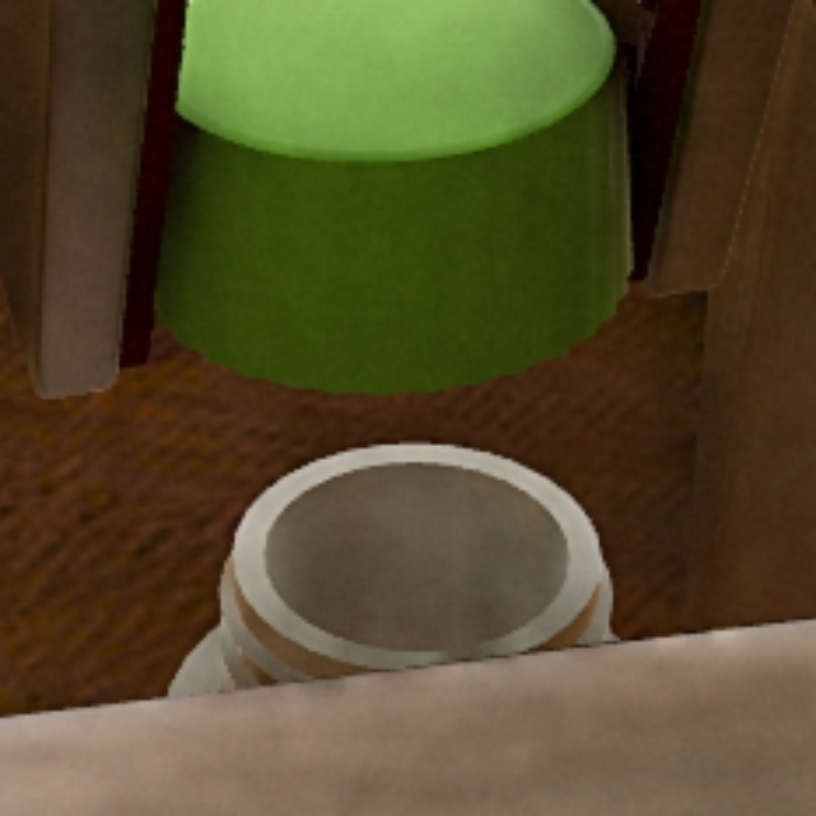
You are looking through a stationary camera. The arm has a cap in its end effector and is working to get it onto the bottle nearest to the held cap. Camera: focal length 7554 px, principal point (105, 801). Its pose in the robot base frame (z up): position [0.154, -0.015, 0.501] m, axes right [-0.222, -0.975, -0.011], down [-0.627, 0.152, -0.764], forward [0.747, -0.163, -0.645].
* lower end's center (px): (387, 273)
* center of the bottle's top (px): (416, 555)
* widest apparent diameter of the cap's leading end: 485 px
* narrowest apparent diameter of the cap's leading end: 235 px
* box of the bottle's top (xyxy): [232, 443, 601, 671]
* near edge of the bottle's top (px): (415, 673)
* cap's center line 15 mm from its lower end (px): (381, 66)
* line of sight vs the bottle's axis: 52°
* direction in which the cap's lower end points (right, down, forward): [0.05, 0.84, 0.54]
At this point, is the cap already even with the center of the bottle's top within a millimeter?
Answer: no
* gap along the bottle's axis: 26.4 mm
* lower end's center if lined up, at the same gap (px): (423, 236)
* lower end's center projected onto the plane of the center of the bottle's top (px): (382, 593)
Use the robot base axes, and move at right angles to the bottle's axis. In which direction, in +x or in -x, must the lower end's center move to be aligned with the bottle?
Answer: +x
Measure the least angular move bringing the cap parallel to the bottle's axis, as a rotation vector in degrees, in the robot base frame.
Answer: [0, -8, 0]
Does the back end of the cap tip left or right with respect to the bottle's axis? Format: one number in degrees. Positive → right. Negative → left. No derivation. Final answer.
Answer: -2
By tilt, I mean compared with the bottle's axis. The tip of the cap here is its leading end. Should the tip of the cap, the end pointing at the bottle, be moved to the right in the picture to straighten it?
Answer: No
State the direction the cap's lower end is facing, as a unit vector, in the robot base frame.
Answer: [-0.13, -0.01, -0.99]
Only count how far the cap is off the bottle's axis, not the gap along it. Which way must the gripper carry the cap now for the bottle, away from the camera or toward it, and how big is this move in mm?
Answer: Away from the camera, 4.1 mm.
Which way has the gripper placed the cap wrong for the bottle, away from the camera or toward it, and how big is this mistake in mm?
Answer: Toward the camera, 4.1 mm.
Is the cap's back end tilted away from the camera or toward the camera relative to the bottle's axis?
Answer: away
